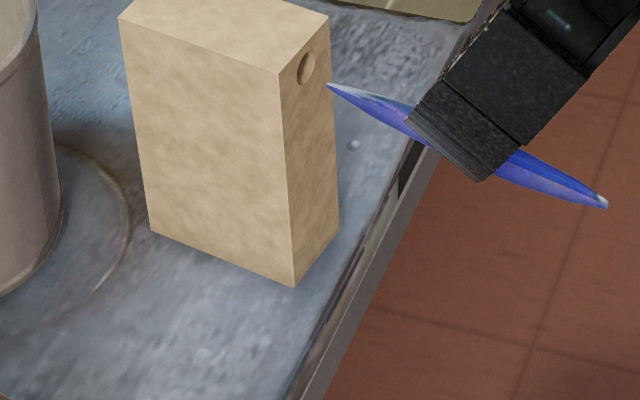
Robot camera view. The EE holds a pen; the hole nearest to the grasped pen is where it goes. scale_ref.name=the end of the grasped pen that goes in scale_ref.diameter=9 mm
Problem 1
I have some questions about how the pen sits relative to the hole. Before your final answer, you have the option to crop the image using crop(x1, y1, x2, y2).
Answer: crop(280, 20, 430, 170)
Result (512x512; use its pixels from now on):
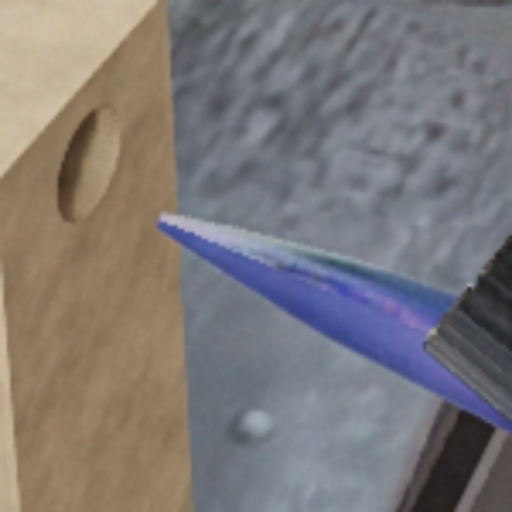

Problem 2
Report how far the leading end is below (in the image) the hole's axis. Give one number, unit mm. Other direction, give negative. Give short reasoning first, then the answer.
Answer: Leading end at [159, 220], hole at [89, 163]
Gap along the axis ≈ 6.9 mm
Pushed straight in, it lands at [87, 194]
Its miss has a component of 29.8 px down in the image
Scale that way ≈ 12.12 px/mm
Offset = 29.8 / 12.12 = 2.5 mm
Answer: 2.5

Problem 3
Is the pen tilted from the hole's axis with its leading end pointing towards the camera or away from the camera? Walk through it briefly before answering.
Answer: Leading end at [159, 220]
20 mm back along its center line: [375, 313]
If it were straight, that would be at [372, 295]
The difference has a component of 10.2 px away from the camera
At about 4.52 px/mm, that's 10.2 / 4.52 = 2.3 mm
Its tail end leans asin(2.3 / 20) = 7° that way, so its leading end points towards the camera
Answer: towards

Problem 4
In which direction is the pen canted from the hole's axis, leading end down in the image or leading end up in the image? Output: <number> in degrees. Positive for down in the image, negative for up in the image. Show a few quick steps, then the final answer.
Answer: Leading end at [159, 220]
20 mm back along its center line: [375, 313]
If it were straight, that would be at [372, 295]
The difference has a component of 16.1 px down in the image
At about 12.33 px/mm, that's 16.1 / 12.33 = 1.3 mm
Its tail end leans asin(1.3 / 20) = 4° that way, so its leading end points up in the image
Answer: -4

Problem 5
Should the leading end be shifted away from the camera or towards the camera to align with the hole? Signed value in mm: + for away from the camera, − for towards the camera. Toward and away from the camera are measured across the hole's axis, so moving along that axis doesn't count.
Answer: -1.7

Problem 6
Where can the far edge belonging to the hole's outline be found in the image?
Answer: [113, 172]

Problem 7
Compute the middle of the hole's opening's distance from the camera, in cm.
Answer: 50.8 cm

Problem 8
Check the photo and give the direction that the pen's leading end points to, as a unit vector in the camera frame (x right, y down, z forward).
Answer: [-0.88, -0.40, 0.27]

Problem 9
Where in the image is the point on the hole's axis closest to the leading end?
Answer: [161, 189]
